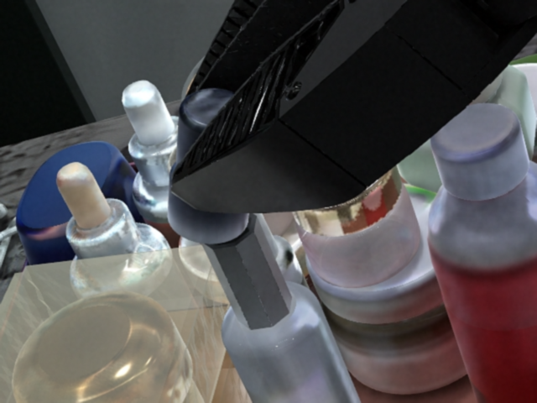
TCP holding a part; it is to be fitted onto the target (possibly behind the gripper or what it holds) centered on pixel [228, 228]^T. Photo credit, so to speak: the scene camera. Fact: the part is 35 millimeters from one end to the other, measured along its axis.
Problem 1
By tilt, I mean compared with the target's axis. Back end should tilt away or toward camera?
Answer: away

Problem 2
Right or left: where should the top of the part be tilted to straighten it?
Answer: left

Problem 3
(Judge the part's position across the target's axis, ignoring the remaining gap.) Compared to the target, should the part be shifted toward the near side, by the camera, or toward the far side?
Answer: Toward the far side, 3 mm.

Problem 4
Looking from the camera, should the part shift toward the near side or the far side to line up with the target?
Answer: Far side

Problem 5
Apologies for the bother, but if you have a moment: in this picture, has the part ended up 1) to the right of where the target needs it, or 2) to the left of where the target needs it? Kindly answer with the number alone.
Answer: 2

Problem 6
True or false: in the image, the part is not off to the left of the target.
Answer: False
